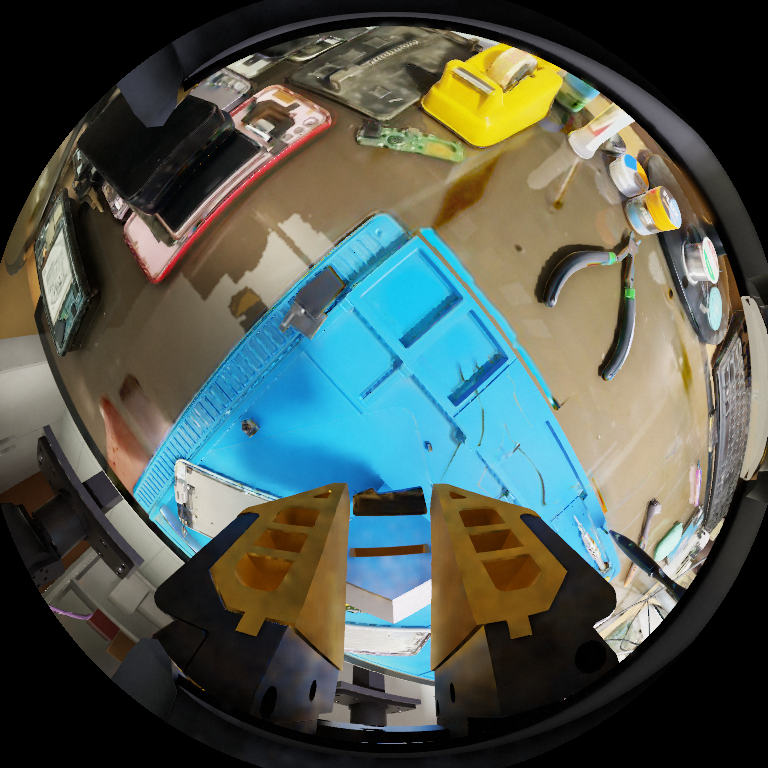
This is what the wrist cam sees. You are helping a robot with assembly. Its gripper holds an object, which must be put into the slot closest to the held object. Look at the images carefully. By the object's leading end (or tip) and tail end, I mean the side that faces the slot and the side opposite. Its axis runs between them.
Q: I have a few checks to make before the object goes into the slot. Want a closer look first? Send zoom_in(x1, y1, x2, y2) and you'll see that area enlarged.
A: zoom_in(320, 450, 480, 610)
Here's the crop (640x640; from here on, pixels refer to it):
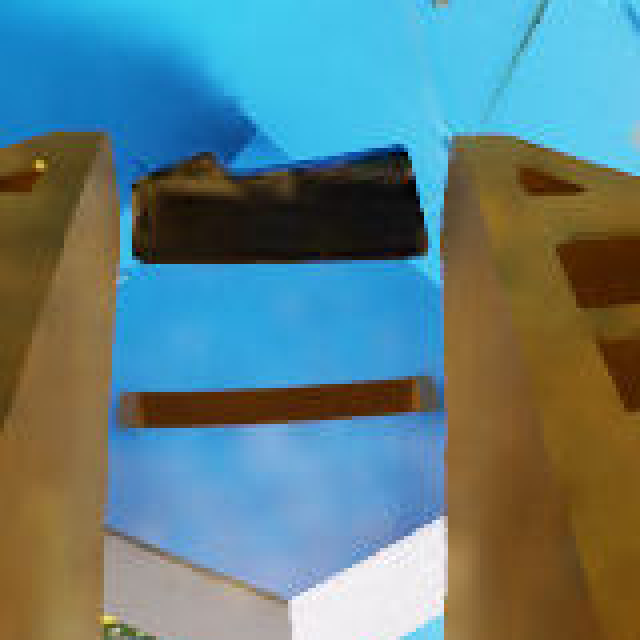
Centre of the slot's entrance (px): (277,405)
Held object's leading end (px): (281,259)
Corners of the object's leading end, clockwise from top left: (138,254), (425,248), (427,259), (135,265)
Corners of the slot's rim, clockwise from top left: (136,393), (415,377), (422,410), (134,426)
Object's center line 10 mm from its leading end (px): (278,162)
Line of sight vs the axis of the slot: 44°
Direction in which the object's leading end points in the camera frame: [0.03, 1.00, 0.05]
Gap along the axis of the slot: 24.5 mm
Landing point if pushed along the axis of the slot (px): (289,438)
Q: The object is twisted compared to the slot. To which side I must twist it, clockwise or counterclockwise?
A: Counterclockwise
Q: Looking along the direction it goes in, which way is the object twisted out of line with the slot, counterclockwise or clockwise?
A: It's twisted 3° clockwise out of line.
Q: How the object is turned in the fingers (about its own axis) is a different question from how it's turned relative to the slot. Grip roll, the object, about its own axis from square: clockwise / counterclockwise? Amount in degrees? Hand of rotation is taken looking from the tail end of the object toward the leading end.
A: 0°
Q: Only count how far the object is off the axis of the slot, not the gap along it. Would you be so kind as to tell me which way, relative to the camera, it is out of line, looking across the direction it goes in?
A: Toward the camera
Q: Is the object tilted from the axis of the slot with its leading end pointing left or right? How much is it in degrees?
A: Left, 1°
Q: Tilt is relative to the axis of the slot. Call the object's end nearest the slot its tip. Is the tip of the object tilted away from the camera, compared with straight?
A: No
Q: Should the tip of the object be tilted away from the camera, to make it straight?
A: Yes
